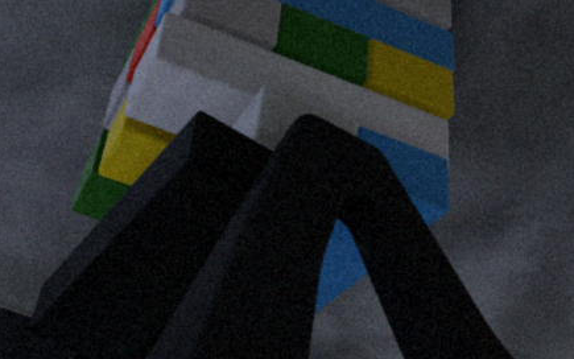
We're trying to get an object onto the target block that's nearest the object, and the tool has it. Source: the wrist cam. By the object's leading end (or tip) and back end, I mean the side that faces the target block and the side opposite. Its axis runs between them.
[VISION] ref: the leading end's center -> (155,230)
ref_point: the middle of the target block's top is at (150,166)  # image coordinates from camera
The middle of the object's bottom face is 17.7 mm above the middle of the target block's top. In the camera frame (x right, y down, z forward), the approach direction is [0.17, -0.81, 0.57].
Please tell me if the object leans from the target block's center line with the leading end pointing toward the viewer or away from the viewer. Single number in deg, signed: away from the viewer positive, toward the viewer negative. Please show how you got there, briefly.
If it were straight, the object would be seen about 59° from end-on
It's seen about 50° from end-on
Its back end leans 59 - 50 = 9° toward the viewer, so its leading end points away from the viewer
Final answer: 9
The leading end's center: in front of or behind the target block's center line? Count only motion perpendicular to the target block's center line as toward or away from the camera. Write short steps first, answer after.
Leading end at (155,230), target block at (150,166)
Gap along the axis ≈ 17.7 mm
Pushed straight on, it lands at (173,141)
Its miss has a component of 29.5 px toward the viewer
Scale that way ≈ 3.42 px/mm
Offset = 29.5 / 3.42 = 8.6 mm
Final answer: In front
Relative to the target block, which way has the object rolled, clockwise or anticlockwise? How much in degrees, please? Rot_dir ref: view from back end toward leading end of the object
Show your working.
Across its leading end, its midline runs from (110,206) to (199,252)
Matched to the target block, that would run from (107,211) to (203,247)
So it's rolled about 10° clockwise
Final answer: 10 degrees clockwise
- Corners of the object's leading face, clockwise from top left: (199,107), (297,162), (122,322), (41,284)
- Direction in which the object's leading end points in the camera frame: [0.15, -0.71, 0.69]
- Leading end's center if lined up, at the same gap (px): (131,252)
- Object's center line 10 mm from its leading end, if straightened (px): (144,286)
